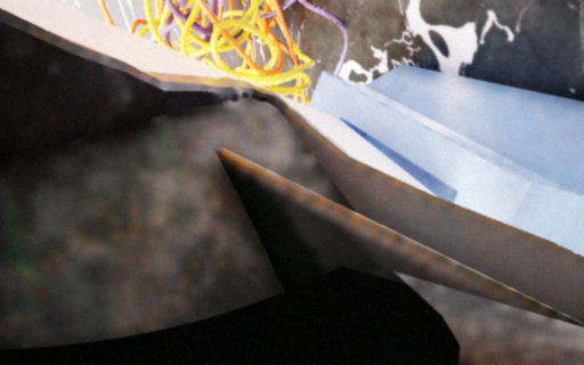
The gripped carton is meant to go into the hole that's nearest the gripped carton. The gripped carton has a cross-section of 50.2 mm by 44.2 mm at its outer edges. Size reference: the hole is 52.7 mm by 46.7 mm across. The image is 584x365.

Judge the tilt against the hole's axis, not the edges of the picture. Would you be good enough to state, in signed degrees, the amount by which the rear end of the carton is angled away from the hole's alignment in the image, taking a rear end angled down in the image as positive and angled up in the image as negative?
-4°
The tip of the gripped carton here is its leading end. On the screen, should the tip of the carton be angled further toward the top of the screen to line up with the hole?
Yes
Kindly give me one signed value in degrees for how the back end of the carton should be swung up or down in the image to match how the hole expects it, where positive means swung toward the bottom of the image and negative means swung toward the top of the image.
+4°
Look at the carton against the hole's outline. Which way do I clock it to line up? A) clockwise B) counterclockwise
B
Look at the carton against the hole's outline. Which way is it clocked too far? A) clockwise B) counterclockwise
A
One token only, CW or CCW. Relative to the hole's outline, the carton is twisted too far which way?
CW
